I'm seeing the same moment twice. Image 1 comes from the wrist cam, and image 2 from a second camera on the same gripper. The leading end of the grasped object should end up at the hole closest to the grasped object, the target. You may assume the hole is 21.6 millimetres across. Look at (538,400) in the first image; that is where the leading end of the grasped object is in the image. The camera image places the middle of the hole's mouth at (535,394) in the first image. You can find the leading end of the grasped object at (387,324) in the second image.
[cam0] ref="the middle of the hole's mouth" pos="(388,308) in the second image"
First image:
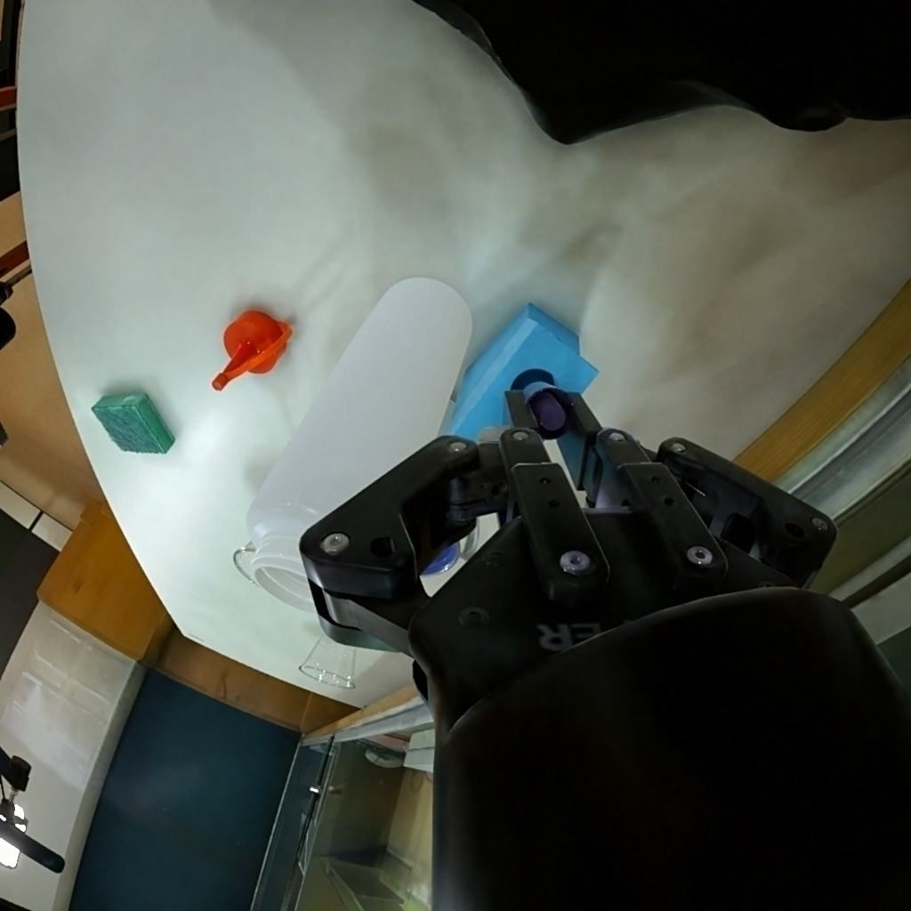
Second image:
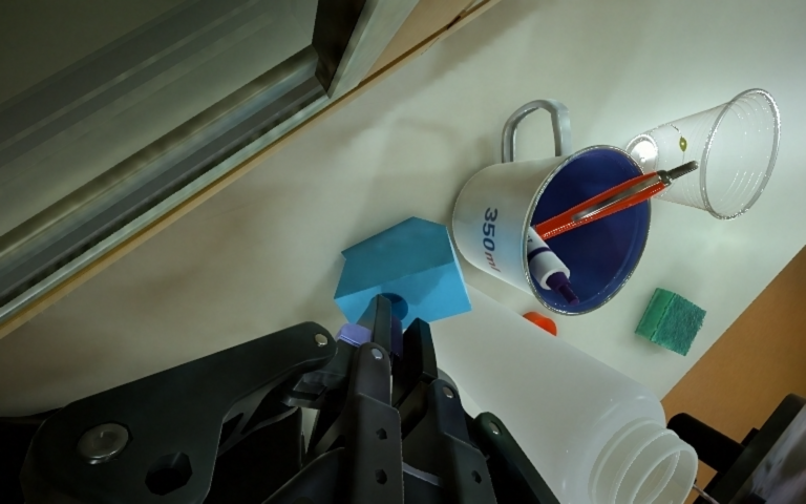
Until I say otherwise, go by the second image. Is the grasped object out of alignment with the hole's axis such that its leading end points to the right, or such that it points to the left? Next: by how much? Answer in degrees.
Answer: 3° right
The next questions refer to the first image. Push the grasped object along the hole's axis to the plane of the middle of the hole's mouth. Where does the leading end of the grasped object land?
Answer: (535,394)
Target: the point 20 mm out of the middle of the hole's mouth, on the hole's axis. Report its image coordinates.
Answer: (541,405)
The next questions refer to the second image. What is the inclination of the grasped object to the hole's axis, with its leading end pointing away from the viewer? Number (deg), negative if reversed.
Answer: 0
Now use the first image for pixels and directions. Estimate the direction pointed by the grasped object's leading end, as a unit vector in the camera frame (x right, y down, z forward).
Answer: [0.01, -0.32, 0.95]
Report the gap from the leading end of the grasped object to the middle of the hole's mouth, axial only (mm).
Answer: 12.0
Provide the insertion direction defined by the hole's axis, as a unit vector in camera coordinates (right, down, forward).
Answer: [0.05, -0.35, 0.94]
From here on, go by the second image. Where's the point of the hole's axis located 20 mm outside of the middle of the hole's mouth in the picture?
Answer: (385,337)
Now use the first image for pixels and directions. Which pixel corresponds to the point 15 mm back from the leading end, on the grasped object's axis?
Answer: (545,409)
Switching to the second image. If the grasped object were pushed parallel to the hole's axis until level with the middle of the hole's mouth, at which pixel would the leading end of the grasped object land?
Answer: (388,308)
